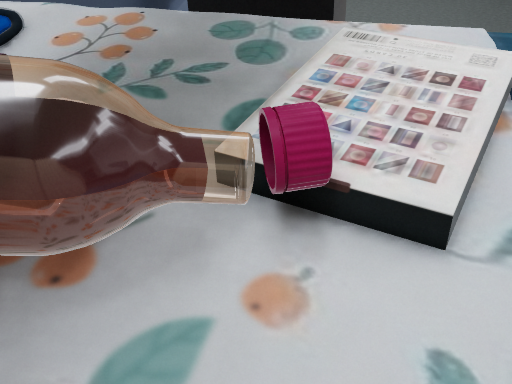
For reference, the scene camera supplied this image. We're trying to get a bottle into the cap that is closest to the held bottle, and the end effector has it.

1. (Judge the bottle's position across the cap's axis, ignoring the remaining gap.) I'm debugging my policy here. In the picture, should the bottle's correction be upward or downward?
Upward

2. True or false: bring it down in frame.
False

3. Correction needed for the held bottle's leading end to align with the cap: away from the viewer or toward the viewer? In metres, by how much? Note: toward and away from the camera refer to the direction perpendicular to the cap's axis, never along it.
Hard to tell from this view: somewhere between 0.0010 m toward and 0.0090 m away. I'd look again from closer, or from another side.

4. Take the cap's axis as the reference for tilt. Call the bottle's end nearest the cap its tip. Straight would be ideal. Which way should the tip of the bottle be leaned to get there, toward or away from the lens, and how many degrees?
Toward the lens, 8°

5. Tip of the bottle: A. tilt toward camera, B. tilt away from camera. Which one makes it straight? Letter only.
A

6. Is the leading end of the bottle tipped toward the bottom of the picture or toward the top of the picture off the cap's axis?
Down

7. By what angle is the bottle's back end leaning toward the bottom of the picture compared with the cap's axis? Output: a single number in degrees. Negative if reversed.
-12

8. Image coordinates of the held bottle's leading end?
(245, 168)

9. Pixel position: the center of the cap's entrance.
(267, 151)

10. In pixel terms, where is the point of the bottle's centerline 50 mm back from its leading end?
(97, 160)

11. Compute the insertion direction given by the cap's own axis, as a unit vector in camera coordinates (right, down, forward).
[0.98, -0.16, 0.12]

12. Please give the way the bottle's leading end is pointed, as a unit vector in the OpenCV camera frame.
[0.96, 0.04, 0.27]

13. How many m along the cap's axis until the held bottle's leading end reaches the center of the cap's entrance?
0.0086 m

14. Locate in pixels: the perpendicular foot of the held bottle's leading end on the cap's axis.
(243, 155)

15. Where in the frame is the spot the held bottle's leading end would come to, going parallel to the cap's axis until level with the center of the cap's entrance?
(270, 164)
